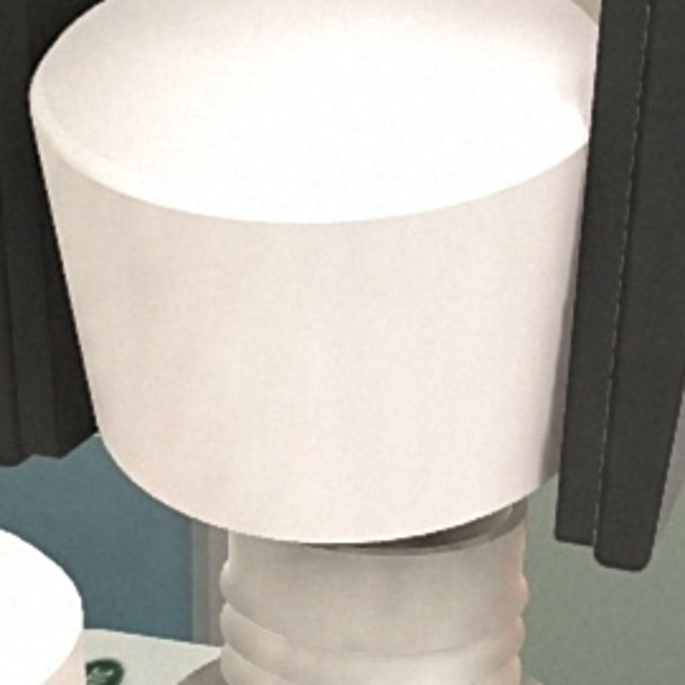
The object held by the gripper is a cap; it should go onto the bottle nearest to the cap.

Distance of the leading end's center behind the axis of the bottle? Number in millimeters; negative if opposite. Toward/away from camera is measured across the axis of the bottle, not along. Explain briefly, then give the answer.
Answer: Leading end at (352, 381), bottle at (379, 494)
Gap along the axis ≈ 12.5 mm
Pushed straight on, it lands at (347, 527)
Its miss has a component of 34.5 px toward the viewer
Scale that way ≈ 4.51 px/mm
Offset = 34.5 / 4.51 = 7.6 mm
Final answer: -7.6
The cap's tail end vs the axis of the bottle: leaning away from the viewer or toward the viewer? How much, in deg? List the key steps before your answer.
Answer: If it were straight, the cap would be seen about 72° from end-on
It's seen about 55° from end-on
Its tail end leans 72 - 55 = 17° toward the viewer, so its leading end points away from the viewer
Final answer: 17 deg toward
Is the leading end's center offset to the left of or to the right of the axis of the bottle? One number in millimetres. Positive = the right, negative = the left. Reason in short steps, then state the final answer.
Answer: Leading end at (352, 381), bottle at (379, 494)
Gap along the axis ≈ 12.5 mm
Pushed straight on, it lands at (347, 527)
Its miss has a component of 30.7 px to the left
Scale that way ≈ 11.78 px/mm
Offset = 30.7 / 11.78 = 2.6 mm
Final answer: -2.6
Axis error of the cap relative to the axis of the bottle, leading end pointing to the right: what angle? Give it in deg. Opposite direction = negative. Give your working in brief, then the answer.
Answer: Leading end at (352, 381)
20 mm back along its center line: (334, 147)
If it were straight, that would be at (362, 121)
The difference has a component of 25.5 px to the left
At about 13.87 px/mm, that's 25.5 / 13.87 = 1.8 mm
Its tail end leans asin(1.8 / 20) = 5° that way, so its leading end points to the right
Final answer: +5
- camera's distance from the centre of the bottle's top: 14.7 cm
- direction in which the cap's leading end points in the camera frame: [0.00, 0.71, 0.71]
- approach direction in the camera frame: [-0.07, 0.88, 0.47]
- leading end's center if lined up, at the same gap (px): (385, 354)
